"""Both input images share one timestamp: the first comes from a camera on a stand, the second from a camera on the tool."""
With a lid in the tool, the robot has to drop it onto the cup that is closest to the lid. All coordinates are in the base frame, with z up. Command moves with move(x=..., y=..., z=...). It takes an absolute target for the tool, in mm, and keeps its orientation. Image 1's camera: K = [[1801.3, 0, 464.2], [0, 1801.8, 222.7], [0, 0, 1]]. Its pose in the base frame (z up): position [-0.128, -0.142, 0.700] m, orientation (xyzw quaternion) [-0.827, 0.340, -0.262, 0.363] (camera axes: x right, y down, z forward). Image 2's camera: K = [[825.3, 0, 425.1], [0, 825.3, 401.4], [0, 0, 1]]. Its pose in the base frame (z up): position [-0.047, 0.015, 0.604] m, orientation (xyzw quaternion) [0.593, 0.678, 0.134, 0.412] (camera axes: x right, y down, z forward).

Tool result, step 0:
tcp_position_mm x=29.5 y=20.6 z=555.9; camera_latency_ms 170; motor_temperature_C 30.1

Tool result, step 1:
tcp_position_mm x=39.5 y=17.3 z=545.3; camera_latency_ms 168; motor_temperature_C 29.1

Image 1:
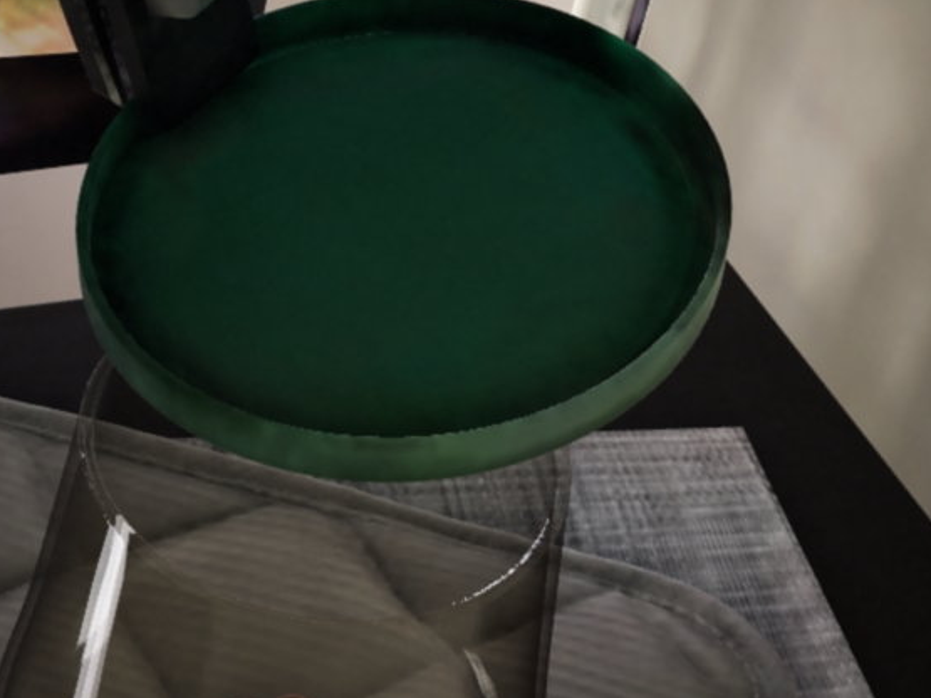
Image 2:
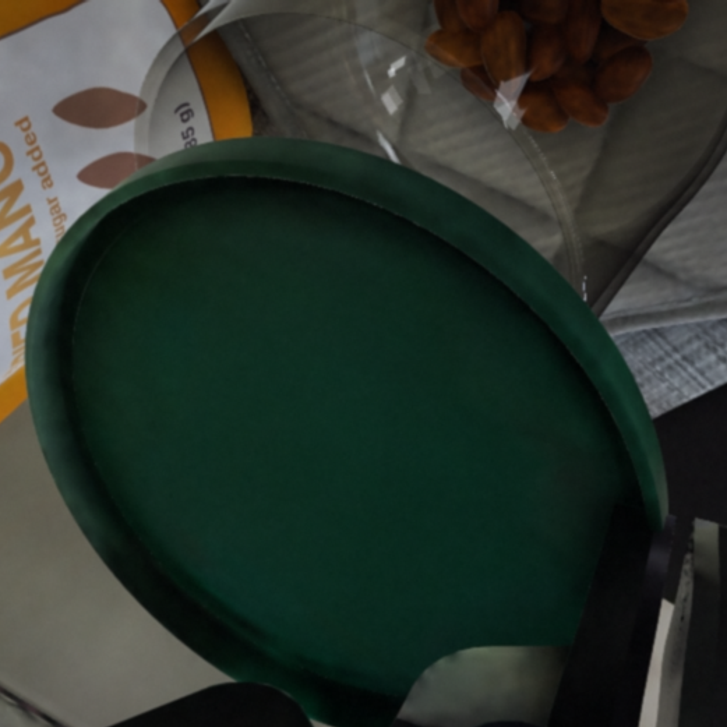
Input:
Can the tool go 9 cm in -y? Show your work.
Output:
Now at x=39.5 y=17.3 z=545.3
Move by x=0.0 y=-90.0 z=0.0
x: 39.5 + 0.0 = 39.5
y: 17.3 - 90.0 = -72.7
z: 545.3 + 0.0 = 545.3
Answer: move(x=39.5, y=-72.7, z=545.3)
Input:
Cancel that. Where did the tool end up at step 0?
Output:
x=29.5 y=20.6 z=555.9
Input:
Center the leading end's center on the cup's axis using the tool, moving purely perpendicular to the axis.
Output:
move(x=20.7, y=9.6, z=545.3)
